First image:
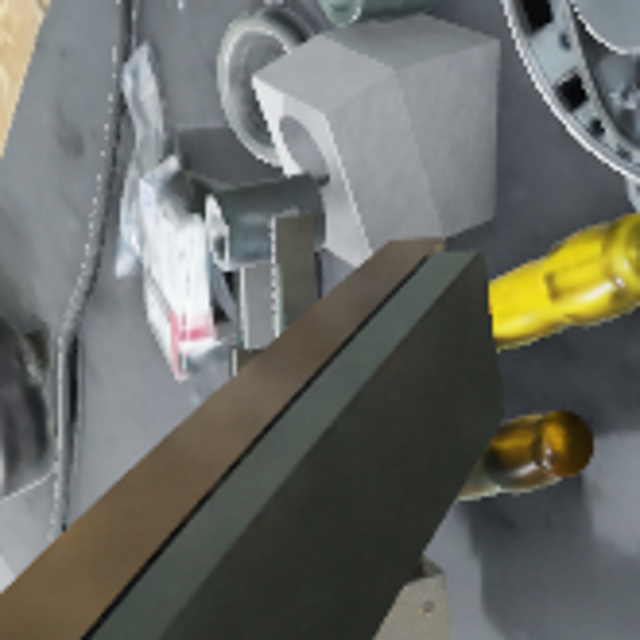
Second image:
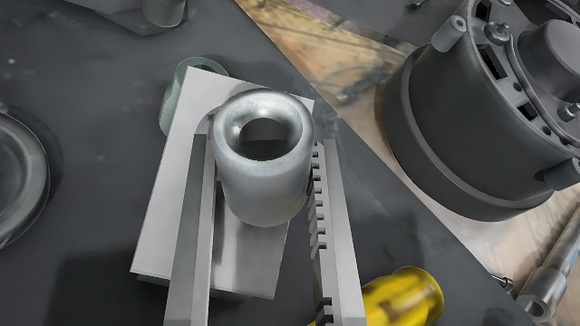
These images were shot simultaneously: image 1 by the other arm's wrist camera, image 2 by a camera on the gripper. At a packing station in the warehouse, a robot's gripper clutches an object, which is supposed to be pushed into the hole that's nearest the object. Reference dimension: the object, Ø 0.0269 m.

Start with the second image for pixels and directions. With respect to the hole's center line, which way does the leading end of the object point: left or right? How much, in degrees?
9 deg right

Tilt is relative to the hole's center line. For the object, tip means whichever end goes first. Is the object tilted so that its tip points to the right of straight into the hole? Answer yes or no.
yes

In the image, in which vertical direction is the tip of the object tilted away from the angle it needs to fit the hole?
Down

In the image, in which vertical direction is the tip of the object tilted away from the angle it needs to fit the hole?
Down

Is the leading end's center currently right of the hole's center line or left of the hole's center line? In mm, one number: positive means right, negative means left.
+9.2

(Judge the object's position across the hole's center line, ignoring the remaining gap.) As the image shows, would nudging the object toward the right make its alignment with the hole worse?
Yes

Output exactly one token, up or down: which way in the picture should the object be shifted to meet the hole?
up

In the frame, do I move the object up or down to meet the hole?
up

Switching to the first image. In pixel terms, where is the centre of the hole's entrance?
[303, 150]

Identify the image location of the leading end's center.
[312, 210]

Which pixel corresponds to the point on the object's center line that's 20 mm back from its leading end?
[257, 222]

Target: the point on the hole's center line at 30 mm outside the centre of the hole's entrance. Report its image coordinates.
[234, 198]

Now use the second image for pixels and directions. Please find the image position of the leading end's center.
[265, 187]

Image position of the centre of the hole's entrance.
[236, 143]

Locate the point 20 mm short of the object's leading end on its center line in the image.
[264, 156]

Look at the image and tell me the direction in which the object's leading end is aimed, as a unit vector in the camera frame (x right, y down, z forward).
[-0.03, 0.50, 0.86]

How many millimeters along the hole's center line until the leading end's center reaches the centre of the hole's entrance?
9.7 mm

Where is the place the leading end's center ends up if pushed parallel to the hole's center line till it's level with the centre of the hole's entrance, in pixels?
[261, 191]

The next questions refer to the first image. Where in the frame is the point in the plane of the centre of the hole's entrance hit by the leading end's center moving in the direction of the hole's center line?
[334, 195]
